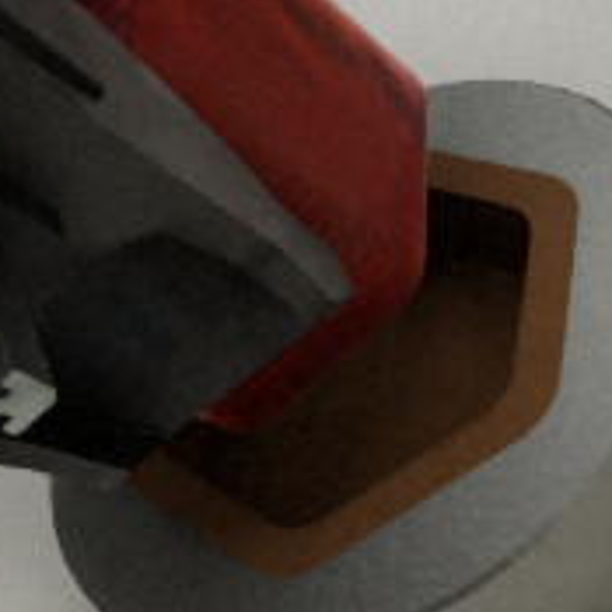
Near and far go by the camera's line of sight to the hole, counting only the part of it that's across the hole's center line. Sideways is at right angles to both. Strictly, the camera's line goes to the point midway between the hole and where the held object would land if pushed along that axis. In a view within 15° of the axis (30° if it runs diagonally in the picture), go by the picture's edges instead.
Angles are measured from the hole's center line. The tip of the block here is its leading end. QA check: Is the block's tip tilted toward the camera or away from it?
The tip is tilted 11° away from the camera.
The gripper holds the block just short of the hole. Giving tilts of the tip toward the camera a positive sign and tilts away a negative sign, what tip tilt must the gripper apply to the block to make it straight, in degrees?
+11°
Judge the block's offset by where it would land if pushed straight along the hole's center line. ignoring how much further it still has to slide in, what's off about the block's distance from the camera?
it's too far
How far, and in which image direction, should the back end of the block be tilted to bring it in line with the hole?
14° to the right
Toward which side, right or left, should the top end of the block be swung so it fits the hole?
right
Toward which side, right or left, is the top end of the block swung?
left
